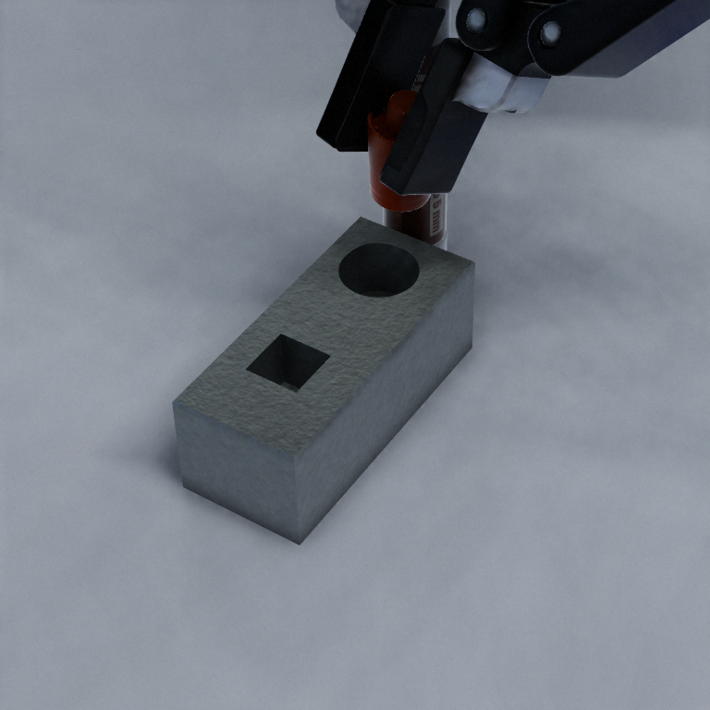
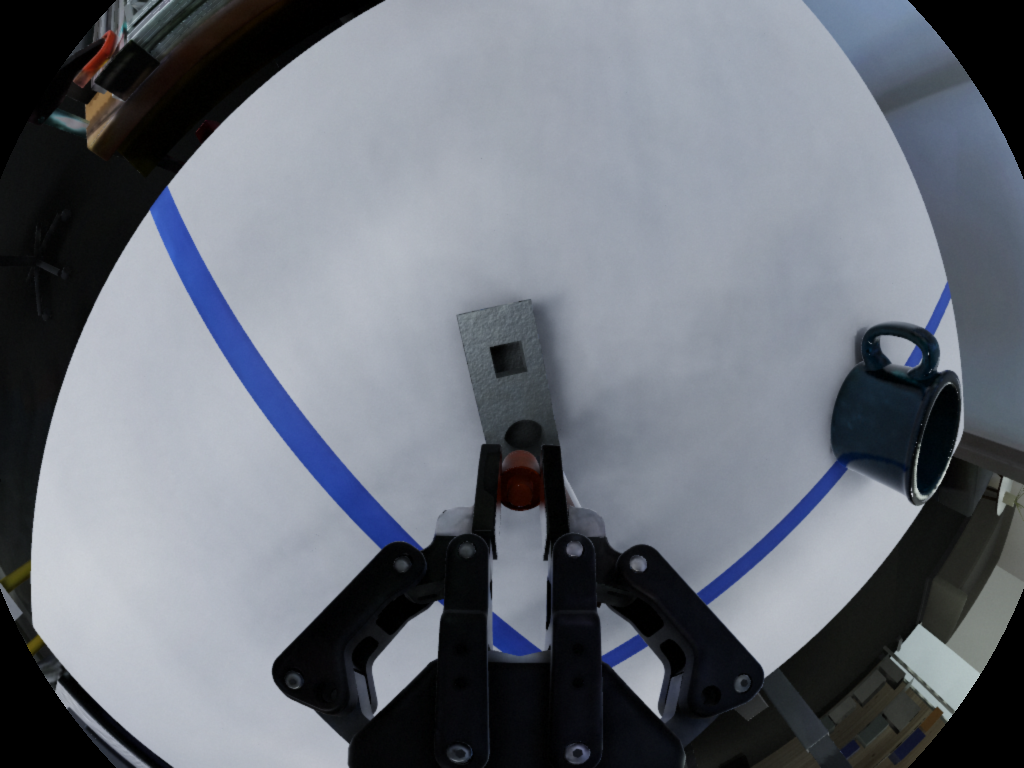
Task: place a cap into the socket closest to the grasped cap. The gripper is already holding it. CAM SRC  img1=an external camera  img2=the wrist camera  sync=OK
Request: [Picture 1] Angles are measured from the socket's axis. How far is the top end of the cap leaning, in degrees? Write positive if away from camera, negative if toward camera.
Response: -4°
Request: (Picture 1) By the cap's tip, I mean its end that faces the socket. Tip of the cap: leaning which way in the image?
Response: Left
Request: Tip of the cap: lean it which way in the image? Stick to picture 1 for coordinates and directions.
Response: Right
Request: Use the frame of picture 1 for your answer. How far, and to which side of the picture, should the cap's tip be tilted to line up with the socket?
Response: 4° to the right
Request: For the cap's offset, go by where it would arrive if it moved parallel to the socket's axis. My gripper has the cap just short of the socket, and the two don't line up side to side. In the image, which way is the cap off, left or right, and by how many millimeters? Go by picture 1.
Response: Right, 5.6 mm
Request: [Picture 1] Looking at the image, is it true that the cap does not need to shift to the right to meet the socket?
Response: Yes
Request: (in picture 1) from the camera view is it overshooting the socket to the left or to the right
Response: to the right
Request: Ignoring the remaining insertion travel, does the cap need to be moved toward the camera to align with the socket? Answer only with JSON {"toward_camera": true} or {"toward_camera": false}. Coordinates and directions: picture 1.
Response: {"toward_camera": false}
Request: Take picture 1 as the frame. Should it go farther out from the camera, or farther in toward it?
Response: Farther out from the camera, 2.0 mm.
